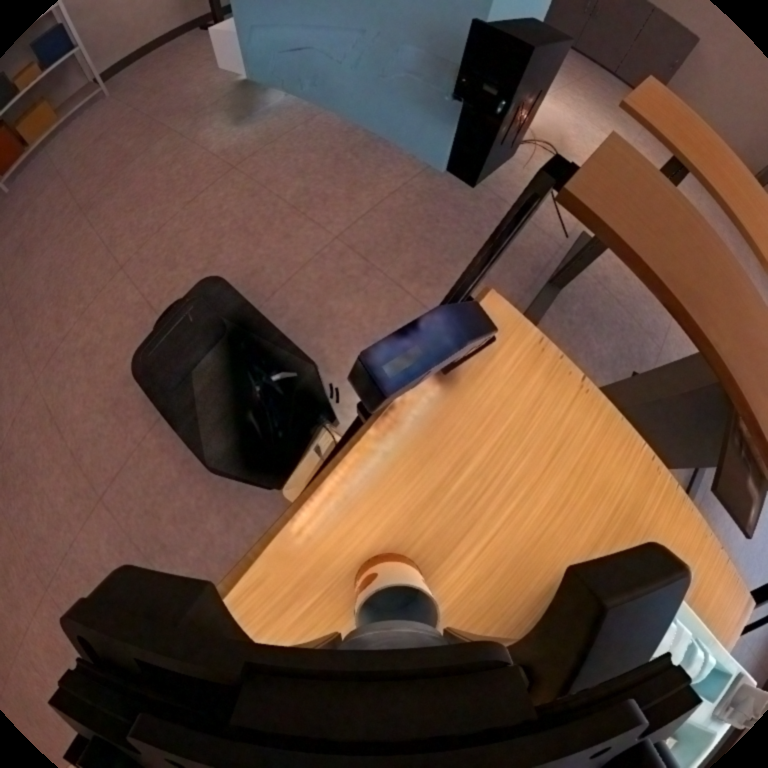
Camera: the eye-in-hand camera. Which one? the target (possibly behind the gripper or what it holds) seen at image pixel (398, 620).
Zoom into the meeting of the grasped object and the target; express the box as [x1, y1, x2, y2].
[320, 510, 520, 710]
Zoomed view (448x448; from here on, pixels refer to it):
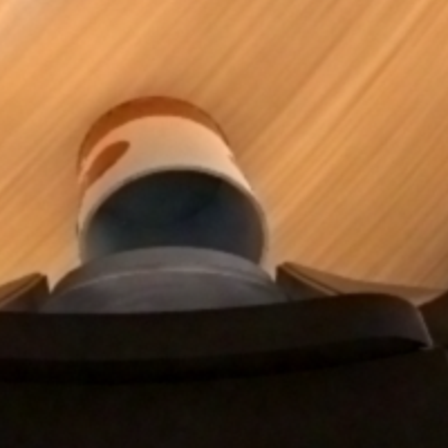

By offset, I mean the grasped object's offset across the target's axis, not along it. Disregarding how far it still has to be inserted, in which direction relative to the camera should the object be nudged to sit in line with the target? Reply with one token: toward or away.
away

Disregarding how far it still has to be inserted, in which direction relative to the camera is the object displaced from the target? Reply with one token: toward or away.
toward

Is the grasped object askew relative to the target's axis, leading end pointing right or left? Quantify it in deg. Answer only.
Right, 7 deg

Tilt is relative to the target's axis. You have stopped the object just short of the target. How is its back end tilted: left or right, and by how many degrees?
Left, 7°

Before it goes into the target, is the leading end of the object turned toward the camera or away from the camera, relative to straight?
toward

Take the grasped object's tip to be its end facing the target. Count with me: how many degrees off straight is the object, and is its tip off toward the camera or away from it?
26 degrees, toward the camera.

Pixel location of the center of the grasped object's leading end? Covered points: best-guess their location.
[163, 307]

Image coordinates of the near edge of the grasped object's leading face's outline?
[140, 247]

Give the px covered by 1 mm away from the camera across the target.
3.5

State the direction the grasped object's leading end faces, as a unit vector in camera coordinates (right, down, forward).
[-0.02, -0.26, 0.97]

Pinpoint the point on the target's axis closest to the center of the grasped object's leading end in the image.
[198, 340]

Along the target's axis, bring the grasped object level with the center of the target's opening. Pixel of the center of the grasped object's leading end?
[146, 218]

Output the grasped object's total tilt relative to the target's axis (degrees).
27 deg
